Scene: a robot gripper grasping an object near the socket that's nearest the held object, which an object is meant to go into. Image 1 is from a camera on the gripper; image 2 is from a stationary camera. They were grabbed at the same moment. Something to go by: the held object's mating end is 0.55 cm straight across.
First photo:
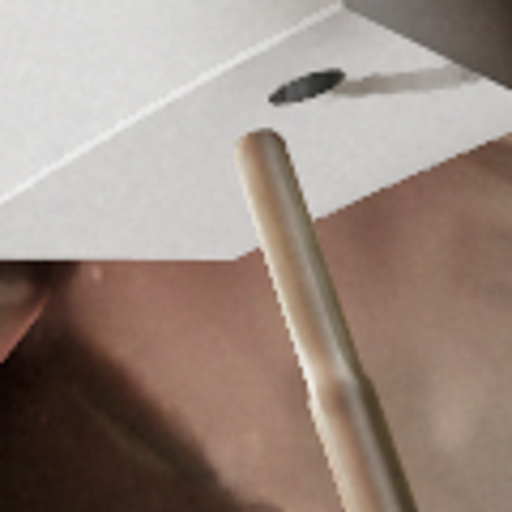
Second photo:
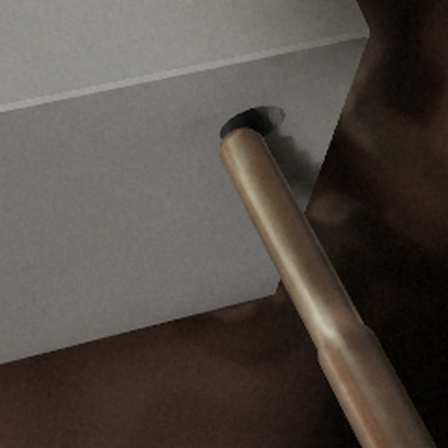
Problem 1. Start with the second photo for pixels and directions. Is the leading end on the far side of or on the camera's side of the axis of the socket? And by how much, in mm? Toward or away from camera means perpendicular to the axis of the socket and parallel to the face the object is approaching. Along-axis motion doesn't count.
6.5 mm to the camera's side

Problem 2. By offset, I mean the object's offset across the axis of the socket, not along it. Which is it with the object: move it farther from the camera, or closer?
Move it farther from the camera, 6.5 mm.

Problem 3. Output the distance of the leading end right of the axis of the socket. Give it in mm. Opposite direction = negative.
-2.0

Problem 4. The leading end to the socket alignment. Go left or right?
right

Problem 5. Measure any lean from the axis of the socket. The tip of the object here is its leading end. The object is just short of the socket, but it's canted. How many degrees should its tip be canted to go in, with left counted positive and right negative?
-6°

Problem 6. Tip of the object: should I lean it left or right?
Right.

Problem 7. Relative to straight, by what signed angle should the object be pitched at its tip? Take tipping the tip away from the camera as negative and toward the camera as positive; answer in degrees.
+8°
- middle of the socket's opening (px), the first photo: (306, 87)
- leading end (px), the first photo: (256, 140)
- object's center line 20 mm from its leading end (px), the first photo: (323, 340)
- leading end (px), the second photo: (237, 140)
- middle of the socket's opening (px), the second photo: (252, 124)
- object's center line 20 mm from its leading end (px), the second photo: (323, 303)
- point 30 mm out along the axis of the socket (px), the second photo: (354, 394)
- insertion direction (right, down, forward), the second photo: [-0.30, -0.78, 0.55]
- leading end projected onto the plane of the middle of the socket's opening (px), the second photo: (224, 104)
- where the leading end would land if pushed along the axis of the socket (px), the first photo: (241, 97)
